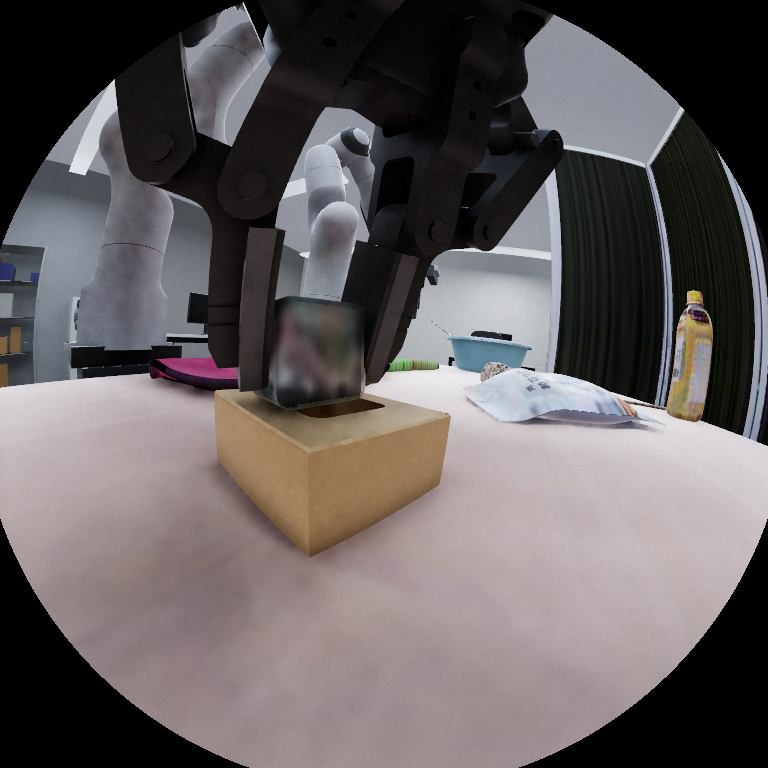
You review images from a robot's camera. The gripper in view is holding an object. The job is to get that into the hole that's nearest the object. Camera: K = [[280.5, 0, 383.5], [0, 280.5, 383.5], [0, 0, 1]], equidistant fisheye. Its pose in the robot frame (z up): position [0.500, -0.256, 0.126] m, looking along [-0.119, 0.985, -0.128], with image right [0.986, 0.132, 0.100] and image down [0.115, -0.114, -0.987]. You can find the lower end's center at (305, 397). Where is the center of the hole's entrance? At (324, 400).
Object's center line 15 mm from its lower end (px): (305, 342)
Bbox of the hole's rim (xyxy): [258, 389, 394, 419]
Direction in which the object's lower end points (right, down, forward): [-0.03, 0.99, 0.14]
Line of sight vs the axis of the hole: 78 degrees
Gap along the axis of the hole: 1 mm
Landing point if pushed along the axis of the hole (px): (305, 402)
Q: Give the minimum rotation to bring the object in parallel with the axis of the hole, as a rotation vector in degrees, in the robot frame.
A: [-1, 4, 0]
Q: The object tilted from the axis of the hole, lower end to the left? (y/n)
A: No
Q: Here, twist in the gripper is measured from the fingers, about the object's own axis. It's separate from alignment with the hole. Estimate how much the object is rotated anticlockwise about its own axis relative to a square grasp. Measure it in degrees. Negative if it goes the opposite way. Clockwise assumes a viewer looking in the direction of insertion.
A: 11
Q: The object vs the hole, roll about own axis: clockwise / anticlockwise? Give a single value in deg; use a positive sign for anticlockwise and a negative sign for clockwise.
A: -5
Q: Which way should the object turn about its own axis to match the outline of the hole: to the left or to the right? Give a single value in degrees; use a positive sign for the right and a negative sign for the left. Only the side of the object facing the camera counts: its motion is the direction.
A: 5
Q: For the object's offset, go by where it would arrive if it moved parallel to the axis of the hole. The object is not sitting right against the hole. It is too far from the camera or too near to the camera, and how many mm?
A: Too near to the camera, by 4 mm.
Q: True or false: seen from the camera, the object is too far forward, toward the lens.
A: True
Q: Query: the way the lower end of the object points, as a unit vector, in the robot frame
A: [0.07, 0.02, -1.00]
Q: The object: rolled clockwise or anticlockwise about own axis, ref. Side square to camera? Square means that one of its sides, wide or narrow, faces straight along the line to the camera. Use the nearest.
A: Anticlockwise
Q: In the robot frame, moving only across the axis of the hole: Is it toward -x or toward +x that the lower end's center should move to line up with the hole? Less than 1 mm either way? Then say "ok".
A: +x
